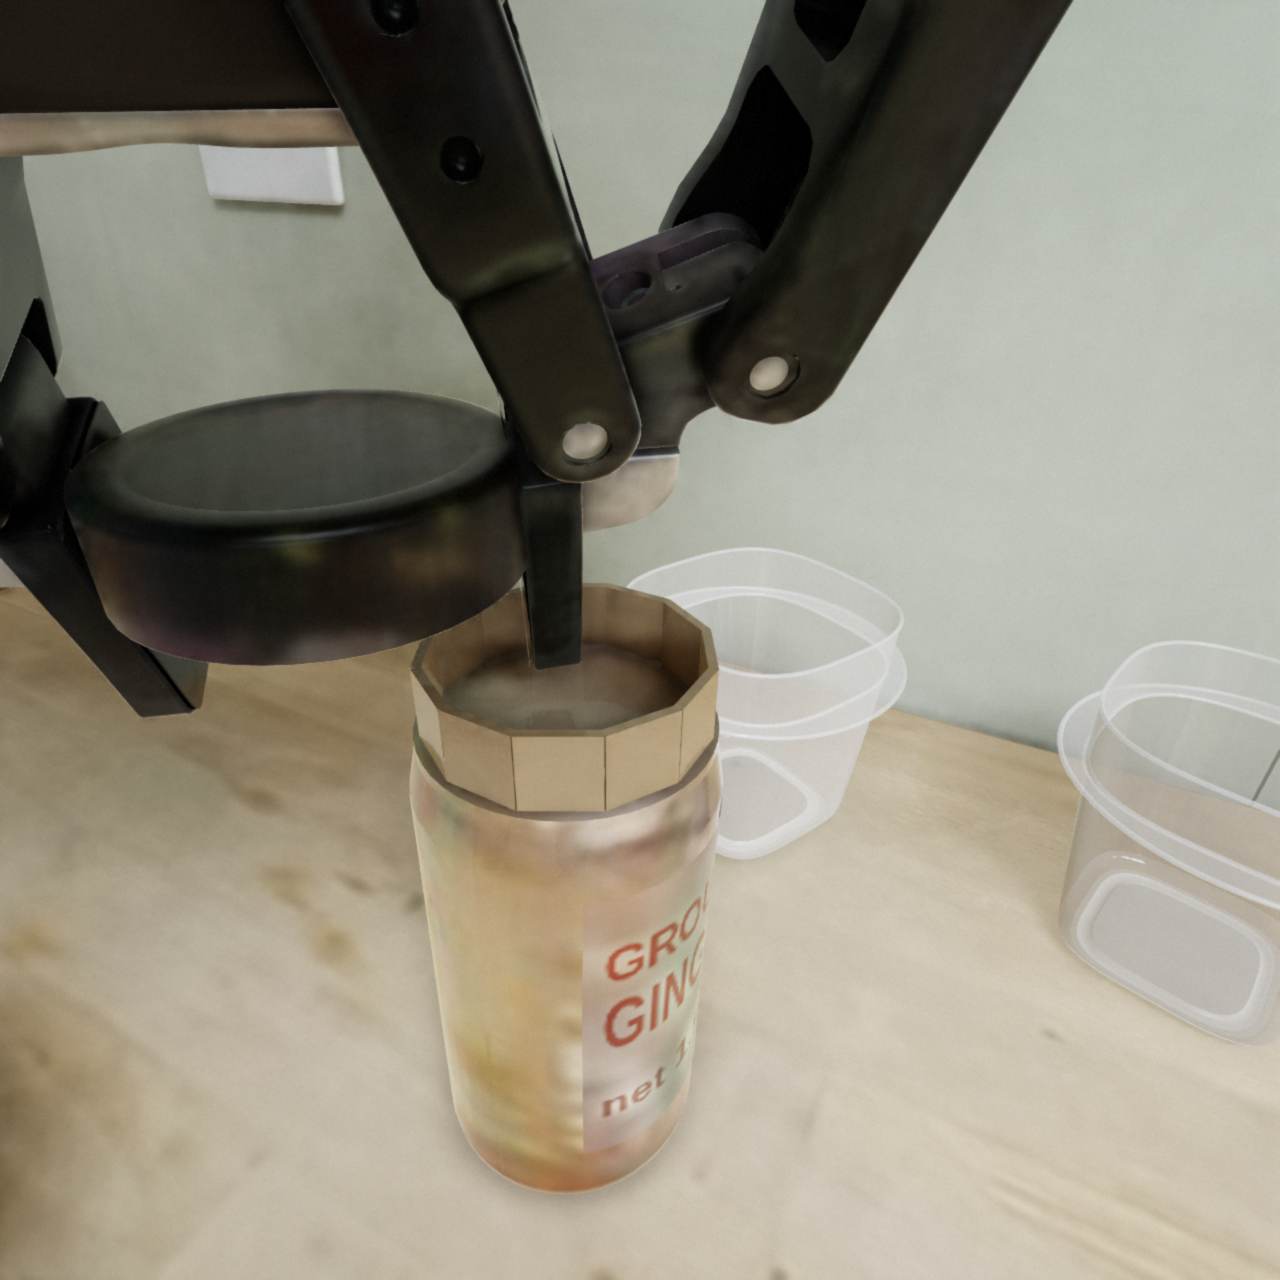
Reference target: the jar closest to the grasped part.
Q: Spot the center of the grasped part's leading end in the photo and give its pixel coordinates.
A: (331, 562)
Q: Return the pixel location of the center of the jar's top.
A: (566, 648)
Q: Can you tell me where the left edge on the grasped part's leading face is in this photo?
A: (112, 582)
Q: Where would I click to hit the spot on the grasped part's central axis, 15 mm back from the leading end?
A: (306, 441)
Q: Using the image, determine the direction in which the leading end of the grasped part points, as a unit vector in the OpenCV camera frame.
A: [-0.01, 0.86, 0.51]
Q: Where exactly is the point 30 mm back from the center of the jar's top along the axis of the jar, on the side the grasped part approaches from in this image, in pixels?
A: (559, 434)
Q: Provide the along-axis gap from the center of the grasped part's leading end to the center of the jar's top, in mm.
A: 15.9 mm
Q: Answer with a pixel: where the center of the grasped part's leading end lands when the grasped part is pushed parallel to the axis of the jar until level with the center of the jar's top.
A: (352, 673)
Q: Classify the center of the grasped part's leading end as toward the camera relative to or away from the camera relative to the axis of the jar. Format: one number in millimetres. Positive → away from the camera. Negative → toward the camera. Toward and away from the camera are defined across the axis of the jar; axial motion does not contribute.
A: -0.5
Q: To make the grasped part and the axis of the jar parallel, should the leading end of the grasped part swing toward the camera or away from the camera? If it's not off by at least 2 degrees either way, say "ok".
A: ok
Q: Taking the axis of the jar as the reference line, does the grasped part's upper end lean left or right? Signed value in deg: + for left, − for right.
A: +0.9
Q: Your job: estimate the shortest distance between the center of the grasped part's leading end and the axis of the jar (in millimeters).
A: 28.3 mm
